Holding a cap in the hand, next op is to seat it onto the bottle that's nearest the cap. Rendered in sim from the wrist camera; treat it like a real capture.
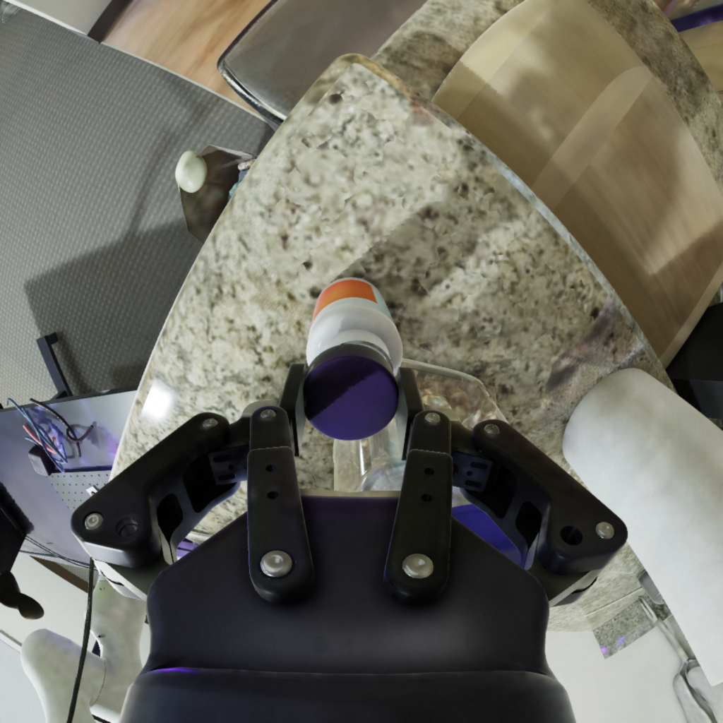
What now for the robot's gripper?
Shift the cap 3.6 mm right. Then push it straight on.

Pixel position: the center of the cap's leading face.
[349, 385]

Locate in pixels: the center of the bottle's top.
[356, 374]

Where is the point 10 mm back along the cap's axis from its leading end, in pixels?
[350, 397]

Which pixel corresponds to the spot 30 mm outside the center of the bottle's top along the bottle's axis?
[360, 409]

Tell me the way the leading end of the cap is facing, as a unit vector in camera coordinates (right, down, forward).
[-0.07, -0.42, 0.91]

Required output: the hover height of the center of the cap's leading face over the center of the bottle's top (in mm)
9.3 mm

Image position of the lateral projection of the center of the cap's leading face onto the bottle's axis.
[357, 384]

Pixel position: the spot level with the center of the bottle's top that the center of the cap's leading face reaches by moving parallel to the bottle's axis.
[348, 375]
